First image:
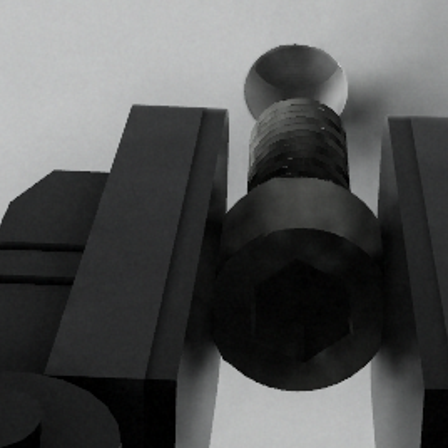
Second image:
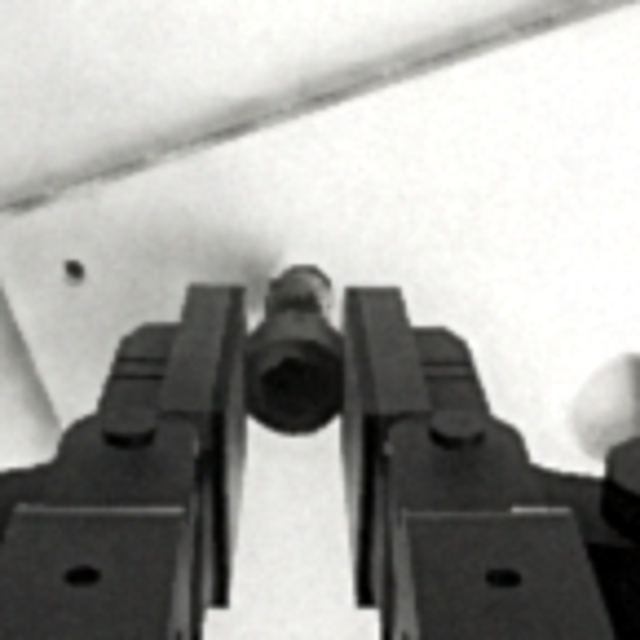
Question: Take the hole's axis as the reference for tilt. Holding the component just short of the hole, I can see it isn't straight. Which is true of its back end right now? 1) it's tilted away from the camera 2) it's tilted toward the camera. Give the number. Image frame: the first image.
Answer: 2

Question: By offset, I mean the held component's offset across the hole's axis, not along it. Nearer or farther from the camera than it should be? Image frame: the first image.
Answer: farther

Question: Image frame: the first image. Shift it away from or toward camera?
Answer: Toward
